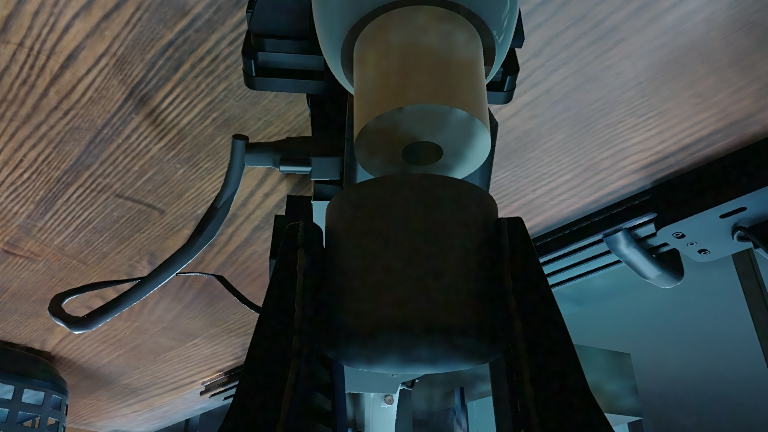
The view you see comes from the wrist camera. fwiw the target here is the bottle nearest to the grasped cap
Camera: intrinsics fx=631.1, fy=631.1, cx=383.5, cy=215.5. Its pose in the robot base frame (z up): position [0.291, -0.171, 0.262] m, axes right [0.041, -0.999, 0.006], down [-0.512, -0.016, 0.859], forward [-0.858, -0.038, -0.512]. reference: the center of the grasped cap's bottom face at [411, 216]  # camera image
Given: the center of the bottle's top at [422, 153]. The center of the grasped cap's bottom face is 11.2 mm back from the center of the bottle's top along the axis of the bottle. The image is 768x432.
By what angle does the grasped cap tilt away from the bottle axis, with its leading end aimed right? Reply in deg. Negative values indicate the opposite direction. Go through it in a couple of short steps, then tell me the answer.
Leading end at [411, 216]
20 mm back along its center line: [413, 319]
If it were straight, that would be at [414, 316]
The difference has a component of 1.0 px left
At about 5.79 px/mm, that's 1.0 / 5.79 = 0.2 mm
Its back end leans asin(0.2 / 20) = 1° that way, so its leading end points right
Answer: +1
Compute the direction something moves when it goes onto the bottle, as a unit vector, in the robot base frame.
[0.00, 0.00, -1.00]
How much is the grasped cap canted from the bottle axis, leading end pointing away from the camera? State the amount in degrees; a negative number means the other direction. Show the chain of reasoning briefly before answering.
Leading end at [411, 216]
20 mm back along its center line: [413, 319]
If it were straight, that would be at [414, 316]
The difference has a component of 3.3 px away from the camera
At about 2.16 px/mm, that's 3.3 / 2.16 = 1.5 mm
Its back end leans asin(1.5 / 20) = 4° that way, so its leading end points towards the camera
Answer: -4
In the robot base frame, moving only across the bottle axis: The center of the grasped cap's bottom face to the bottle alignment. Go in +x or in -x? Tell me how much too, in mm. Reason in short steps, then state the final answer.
Move right ≈ 2.5 mm, along [0.11, -0.99, 0.00]
Move away from the camera ≈ -4.4 mm, along [-0.99, -0.11, 0.00]
x: 2.5 × 0.11 + -4.4 × -0.99 = 4.6 mm
Answer: +x, 4.6 mm
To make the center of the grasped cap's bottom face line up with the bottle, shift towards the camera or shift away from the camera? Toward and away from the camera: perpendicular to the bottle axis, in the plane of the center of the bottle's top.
towards
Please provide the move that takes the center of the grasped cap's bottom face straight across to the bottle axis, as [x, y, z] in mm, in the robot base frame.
[4.7, -2.0, 0.0]
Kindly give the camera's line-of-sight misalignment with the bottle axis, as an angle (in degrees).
54°
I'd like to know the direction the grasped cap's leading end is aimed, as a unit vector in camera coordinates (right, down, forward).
[0.00, -0.90, 0.44]
